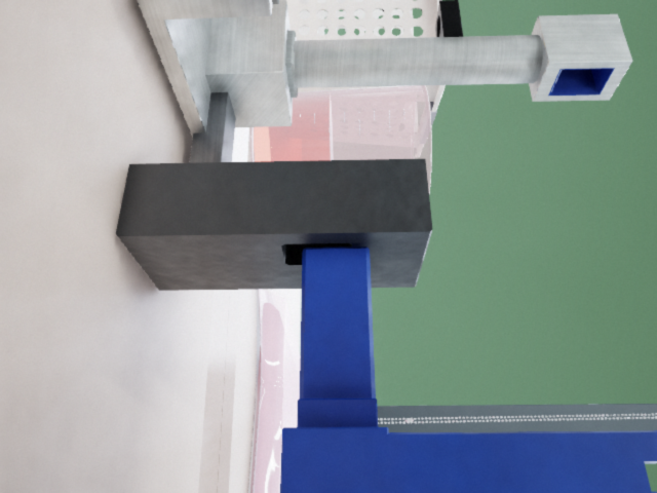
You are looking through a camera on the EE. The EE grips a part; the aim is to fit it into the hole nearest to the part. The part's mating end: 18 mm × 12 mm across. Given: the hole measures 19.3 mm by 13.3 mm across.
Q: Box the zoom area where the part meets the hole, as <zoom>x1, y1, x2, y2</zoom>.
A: <zoom>200, 213, 480, 493</zoom>
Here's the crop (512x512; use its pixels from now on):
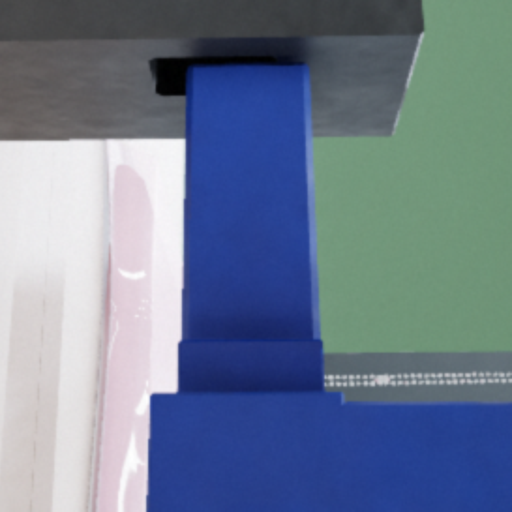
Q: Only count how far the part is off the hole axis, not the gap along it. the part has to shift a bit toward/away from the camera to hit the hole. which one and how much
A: away, 1.8 mm
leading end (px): [248, 78]
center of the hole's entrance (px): [214, 76]
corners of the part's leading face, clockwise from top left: [186, 61], [309, 59], [306, 94], [191, 95]
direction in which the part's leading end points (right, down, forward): [0.00, -0.89, 0.46]
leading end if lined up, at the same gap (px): [214, 83]
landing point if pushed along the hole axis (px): [248, 71]
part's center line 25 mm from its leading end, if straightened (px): [250, 238]
